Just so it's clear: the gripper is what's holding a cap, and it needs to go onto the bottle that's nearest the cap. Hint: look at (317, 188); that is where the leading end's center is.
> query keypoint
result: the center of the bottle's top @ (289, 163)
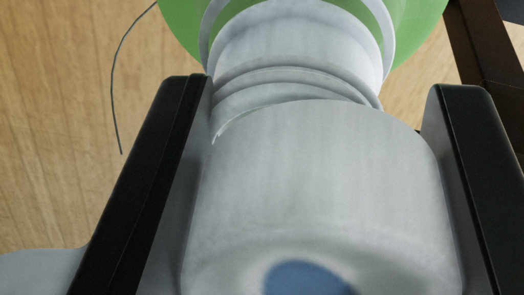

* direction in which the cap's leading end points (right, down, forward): [0.09, -0.71, 0.70]
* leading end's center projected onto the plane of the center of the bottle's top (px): (318, 155)
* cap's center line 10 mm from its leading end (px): (317, 255)
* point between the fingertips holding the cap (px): (318, 134)
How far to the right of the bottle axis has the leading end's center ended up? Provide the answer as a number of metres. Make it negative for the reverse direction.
0.004
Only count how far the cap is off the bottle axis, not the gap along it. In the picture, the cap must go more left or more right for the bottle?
More left
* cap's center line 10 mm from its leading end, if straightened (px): (316, 257)
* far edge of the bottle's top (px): (288, 216)
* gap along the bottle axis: 0.006 m
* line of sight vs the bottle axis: 50 degrees
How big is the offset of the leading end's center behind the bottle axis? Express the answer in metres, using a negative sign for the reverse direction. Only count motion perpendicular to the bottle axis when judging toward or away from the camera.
-0.002
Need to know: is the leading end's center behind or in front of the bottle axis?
in front
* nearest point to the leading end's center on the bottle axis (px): (286, 196)
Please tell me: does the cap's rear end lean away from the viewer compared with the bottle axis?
no
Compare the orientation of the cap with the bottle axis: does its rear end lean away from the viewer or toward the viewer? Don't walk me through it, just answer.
toward
